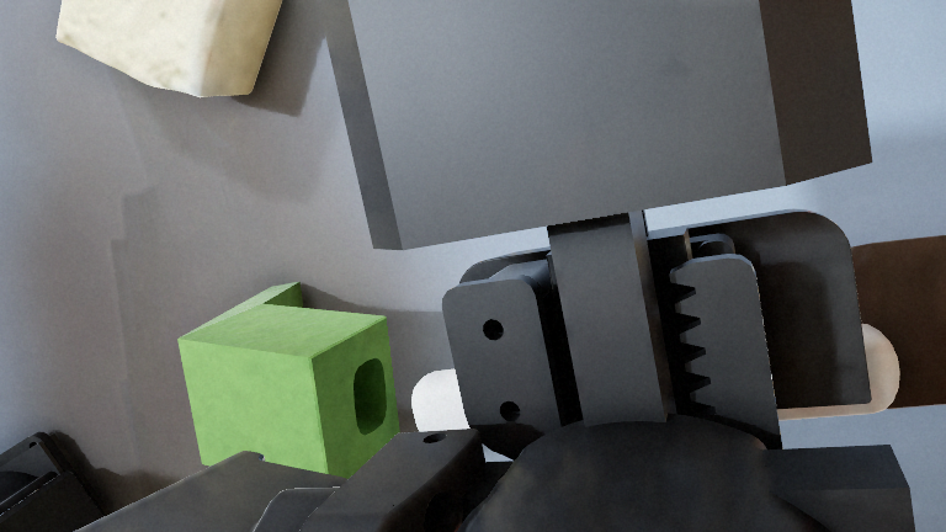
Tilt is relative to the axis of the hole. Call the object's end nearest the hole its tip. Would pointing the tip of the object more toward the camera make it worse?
Yes

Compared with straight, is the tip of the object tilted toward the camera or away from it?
The tip is tilted 6° toward the camera.

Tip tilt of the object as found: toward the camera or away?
As found, the tip is tilted 6° toward the camera.

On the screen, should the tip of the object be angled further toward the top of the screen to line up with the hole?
Yes

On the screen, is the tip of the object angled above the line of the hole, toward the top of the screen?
No

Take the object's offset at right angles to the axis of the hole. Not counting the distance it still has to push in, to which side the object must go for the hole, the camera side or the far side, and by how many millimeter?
To the camera side, 7 mm.

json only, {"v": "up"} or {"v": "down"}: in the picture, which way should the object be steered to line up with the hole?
{"v": "up"}
